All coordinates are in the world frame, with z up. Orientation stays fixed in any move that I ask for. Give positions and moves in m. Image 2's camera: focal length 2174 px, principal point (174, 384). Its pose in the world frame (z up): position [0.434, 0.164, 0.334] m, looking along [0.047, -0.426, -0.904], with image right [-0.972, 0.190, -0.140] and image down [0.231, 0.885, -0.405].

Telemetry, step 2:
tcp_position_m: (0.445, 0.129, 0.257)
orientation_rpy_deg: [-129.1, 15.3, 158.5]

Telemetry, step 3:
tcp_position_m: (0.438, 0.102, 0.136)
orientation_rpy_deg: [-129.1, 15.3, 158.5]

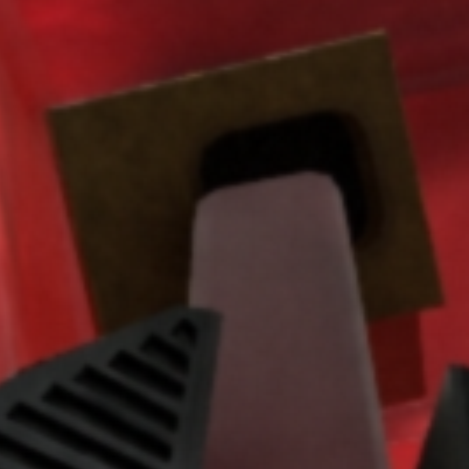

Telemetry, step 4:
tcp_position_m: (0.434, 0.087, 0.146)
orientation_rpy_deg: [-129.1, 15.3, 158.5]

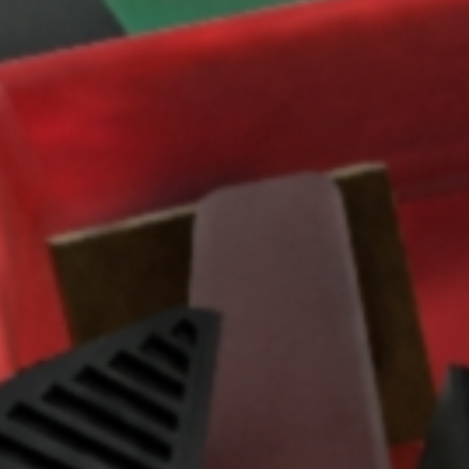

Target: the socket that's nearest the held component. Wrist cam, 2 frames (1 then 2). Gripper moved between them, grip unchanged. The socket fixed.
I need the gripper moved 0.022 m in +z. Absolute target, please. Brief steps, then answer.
Now at (0.434, 0.087, 0.146)
Move by (0.000, 0.000, 0.022)
x: 0.434 + 0.000 = 0.434
y: 0.087 + 0.000 = 0.087
z: 0.146 + 0.022 = 0.168
Answer: (0.434, 0.087, 0.168)

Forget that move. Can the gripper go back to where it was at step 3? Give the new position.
(0.438, 0.102, 0.136)
